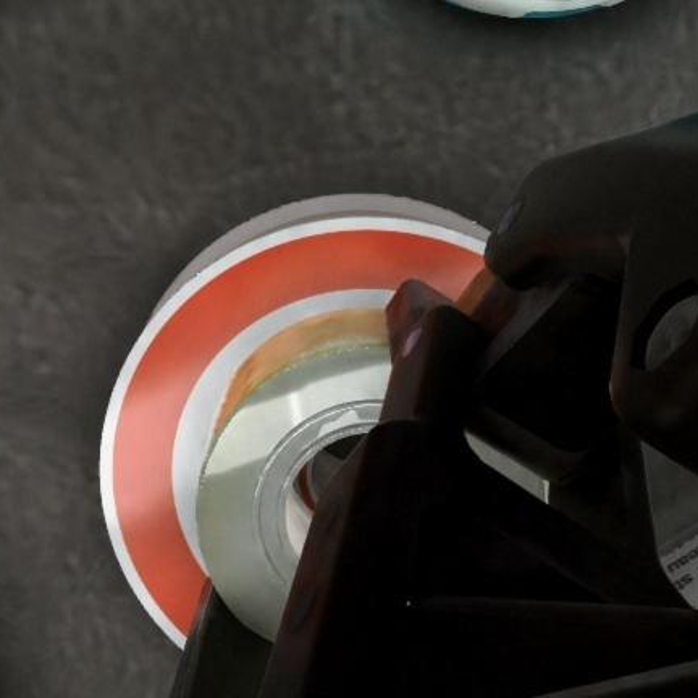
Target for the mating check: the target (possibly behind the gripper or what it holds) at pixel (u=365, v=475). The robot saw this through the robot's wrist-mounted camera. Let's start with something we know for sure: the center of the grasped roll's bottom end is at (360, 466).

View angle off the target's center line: 28°
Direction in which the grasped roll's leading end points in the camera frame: [-0.03, -0.15, 0.99]
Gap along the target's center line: 12.4 mm
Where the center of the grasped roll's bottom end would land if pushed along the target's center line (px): (355, 434)
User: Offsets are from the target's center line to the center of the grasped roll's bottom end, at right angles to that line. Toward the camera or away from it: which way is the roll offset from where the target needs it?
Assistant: Toward
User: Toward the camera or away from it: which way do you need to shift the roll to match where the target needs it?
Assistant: Away
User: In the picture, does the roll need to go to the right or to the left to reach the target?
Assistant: It needs to go to the right.
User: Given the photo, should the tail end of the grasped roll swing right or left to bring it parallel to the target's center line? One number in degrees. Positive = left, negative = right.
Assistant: 0
